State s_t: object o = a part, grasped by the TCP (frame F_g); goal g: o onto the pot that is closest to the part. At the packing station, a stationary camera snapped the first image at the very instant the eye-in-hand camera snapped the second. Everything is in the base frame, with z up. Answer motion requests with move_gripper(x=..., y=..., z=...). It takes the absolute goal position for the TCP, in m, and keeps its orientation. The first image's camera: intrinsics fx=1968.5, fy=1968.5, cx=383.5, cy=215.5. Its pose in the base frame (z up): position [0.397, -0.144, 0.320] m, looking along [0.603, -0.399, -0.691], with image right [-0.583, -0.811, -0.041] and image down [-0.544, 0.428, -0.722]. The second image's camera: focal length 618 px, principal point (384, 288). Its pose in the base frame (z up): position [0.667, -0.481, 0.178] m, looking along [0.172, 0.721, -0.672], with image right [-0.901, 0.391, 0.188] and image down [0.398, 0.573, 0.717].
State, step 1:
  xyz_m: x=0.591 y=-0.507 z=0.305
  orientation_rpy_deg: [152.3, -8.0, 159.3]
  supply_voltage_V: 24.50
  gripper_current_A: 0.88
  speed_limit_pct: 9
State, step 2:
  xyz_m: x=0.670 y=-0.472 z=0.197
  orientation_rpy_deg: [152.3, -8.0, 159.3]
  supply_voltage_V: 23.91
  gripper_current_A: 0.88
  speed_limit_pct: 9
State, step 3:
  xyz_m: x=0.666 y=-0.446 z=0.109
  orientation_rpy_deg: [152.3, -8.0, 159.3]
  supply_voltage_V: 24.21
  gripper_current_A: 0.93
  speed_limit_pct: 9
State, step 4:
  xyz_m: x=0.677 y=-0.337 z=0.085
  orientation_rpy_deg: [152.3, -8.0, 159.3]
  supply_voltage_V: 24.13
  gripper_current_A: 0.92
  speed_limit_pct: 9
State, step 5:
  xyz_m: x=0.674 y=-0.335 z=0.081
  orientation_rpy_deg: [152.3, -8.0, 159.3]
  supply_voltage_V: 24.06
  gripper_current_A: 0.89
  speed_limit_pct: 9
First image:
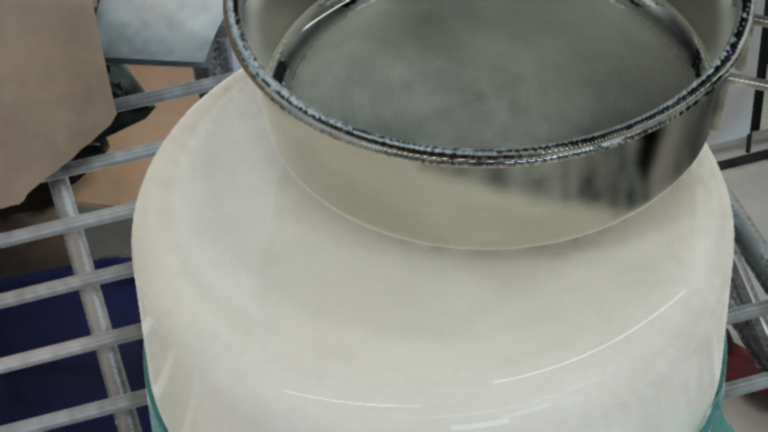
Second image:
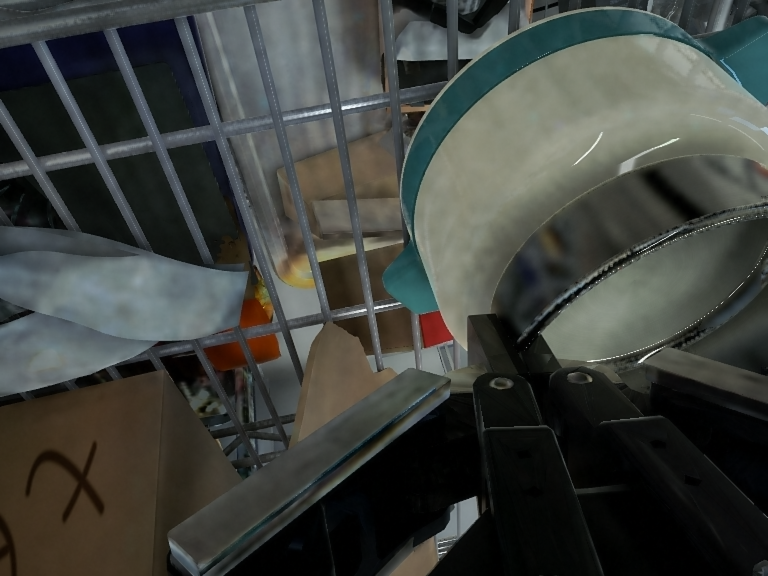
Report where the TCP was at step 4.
x=0.677 y=-0.337 z=0.085

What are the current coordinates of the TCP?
x=0.674 y=-0.335 z=0.081

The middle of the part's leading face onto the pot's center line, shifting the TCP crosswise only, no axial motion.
move_gripper(x=0.673, y=-0.318, z=0.081)
